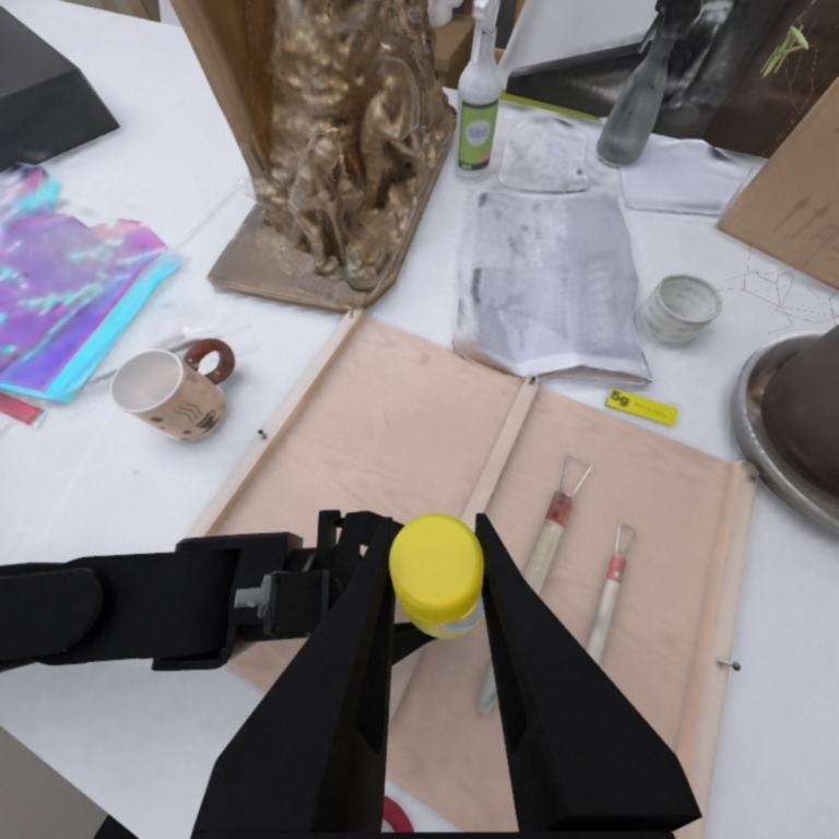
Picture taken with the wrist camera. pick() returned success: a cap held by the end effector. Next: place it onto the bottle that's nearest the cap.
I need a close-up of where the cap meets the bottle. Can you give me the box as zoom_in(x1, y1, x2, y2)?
zoom_in(340, 470, 530, 660)
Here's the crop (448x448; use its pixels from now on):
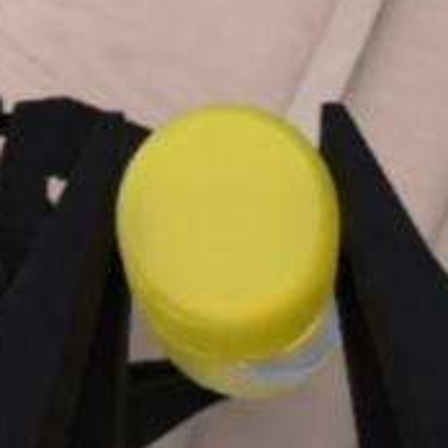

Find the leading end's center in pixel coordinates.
(230, 245)

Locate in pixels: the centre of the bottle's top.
(272, 294)

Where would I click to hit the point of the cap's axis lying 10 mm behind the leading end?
(228, 223)

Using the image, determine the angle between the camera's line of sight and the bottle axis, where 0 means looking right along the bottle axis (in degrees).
5 degrees

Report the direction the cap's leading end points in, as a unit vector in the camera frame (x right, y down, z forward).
[0.07, 0.65, 0.76]

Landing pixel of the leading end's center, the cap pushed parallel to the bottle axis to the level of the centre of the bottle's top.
(227, 242)

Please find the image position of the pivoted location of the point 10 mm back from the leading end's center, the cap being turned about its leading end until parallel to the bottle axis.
(231, 247)

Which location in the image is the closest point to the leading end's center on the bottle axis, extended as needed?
(284, 309)

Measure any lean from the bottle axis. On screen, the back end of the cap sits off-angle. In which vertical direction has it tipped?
Up

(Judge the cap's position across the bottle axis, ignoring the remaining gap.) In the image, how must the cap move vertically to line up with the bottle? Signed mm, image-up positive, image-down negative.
-8.5 mm

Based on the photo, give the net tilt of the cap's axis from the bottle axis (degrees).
18 degrees
